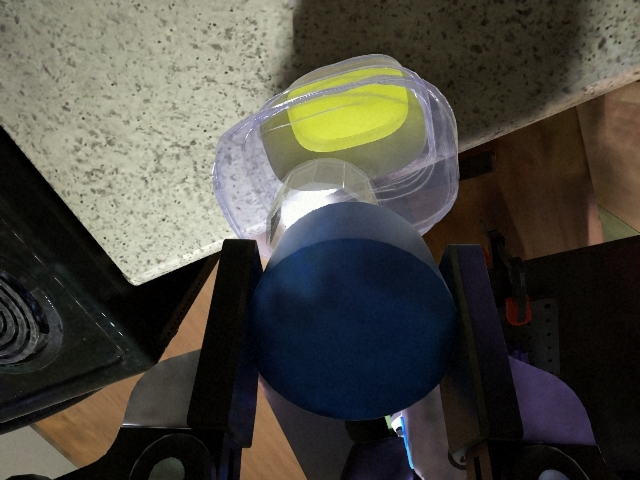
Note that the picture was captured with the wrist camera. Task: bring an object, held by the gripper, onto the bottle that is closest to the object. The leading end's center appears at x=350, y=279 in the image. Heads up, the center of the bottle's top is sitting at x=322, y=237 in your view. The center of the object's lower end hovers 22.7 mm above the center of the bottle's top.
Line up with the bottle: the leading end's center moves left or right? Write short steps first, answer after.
Leading end at x=350, y=279, bottle at x=322, y=237
Gap along the axis ≈ 22.7 mm
Pushed straight on, it lands at x=350, y=238
Its miss has a component of 27.6 px right
Scale that way ≈ 3.26 px/mm
Offset = 27.6 / 3.26 = 8.5 mm
So: left
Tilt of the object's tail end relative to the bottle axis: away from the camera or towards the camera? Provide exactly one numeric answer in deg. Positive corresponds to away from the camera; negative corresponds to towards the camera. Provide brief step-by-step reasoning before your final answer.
Leading end at x=350, y=279
20 mm back along its center line: x=351, y=322
If it were straight, that would be at x=350, y=331
The difference has a component of 8.4 px towards the camera
At about 3.74 px/mm, that's 8.4 / 3.74 = 2.2 mm
Its tail end leans asin(2.2 / 20) = 6° that way, so its leading end points away from the camera
So: -6
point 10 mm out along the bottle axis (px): x=320, y=253
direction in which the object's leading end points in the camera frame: [0.06, -0.36, 0.93]
